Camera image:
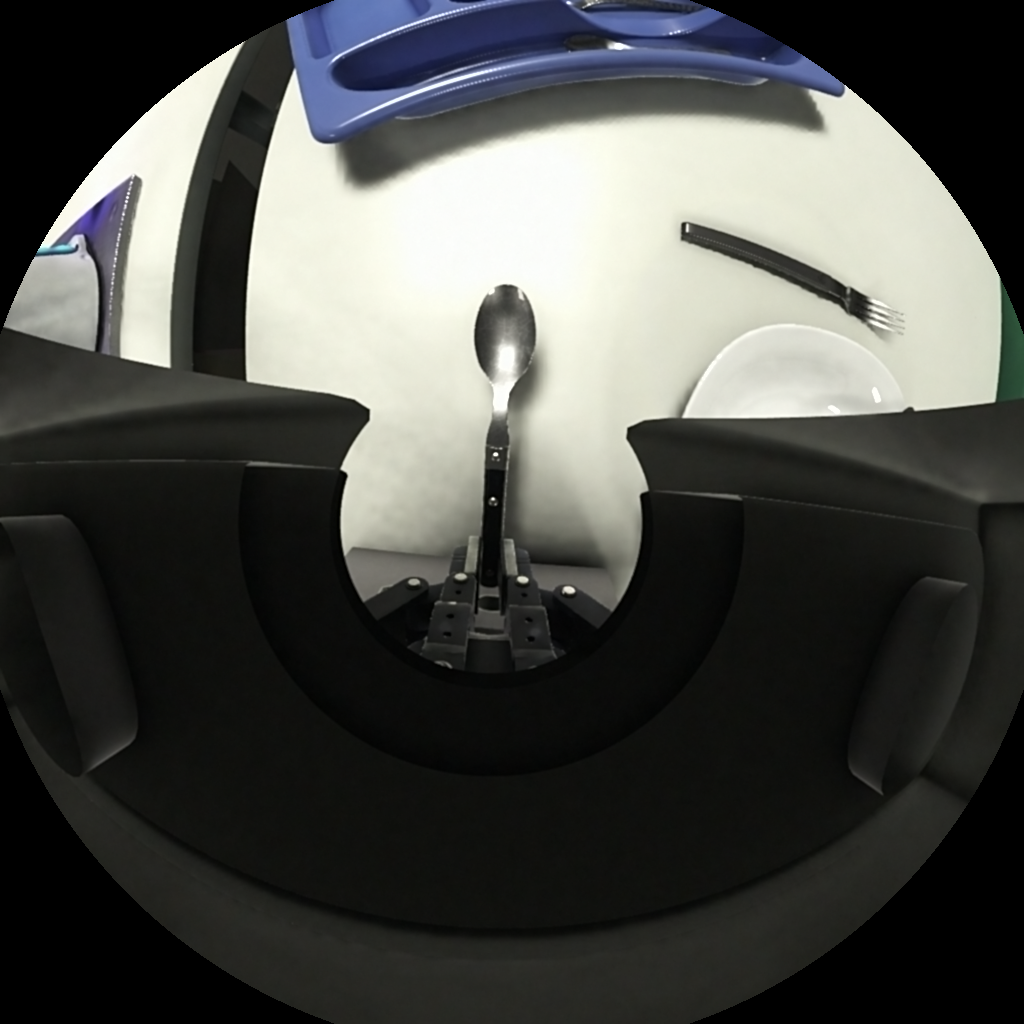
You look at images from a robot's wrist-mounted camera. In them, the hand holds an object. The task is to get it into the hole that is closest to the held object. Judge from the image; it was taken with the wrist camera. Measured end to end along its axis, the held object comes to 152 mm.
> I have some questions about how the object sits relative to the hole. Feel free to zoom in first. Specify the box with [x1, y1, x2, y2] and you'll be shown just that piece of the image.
[420, 520, 540, 640]
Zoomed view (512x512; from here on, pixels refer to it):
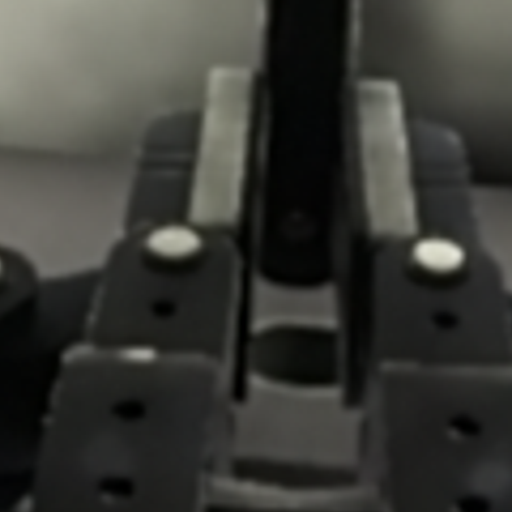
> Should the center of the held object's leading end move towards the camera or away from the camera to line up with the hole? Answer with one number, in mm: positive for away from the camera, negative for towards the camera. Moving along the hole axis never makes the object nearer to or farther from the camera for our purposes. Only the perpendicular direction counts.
-2
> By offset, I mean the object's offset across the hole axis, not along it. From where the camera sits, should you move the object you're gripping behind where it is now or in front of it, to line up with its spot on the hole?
In front
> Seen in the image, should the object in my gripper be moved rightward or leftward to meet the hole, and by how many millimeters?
Rightward, 2 mm
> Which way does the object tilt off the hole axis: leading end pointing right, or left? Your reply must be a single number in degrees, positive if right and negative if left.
0
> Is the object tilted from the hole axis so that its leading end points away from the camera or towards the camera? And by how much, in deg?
0 deg
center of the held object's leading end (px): (295, 286)
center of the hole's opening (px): (306, 355)
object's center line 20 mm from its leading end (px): (302, 153)
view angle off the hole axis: 52 deg
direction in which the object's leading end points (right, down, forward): [-0.07, 0.91, 0.40]
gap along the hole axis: 9 mm
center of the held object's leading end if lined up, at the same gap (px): (309, 297)
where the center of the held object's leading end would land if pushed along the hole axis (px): (293, 344)
